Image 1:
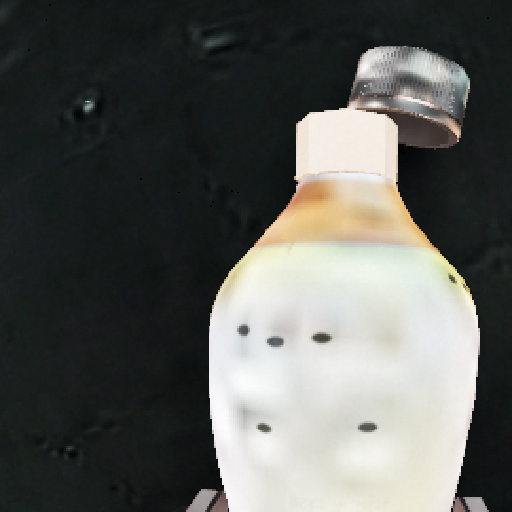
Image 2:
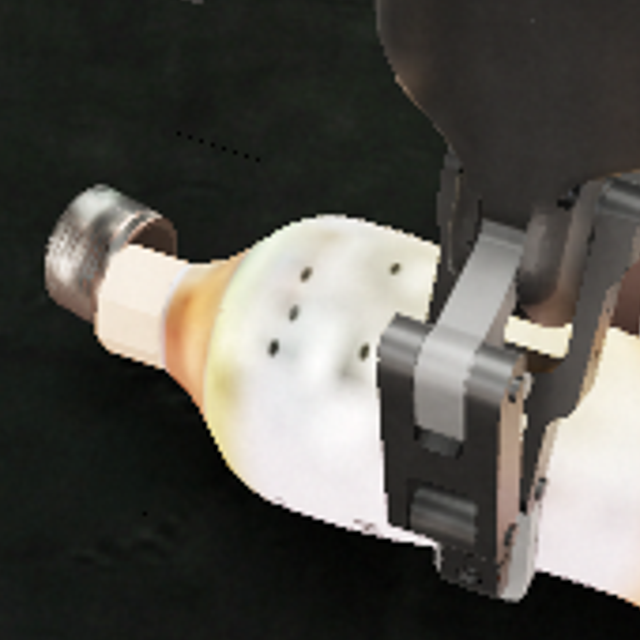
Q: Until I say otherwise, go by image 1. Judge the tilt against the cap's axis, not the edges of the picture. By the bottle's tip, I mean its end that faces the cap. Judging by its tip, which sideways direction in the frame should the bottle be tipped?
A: Right

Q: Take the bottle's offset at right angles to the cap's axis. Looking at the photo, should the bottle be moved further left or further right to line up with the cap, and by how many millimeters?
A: Further right, 14 mm

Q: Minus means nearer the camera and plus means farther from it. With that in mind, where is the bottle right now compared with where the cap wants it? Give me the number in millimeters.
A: -8 mm
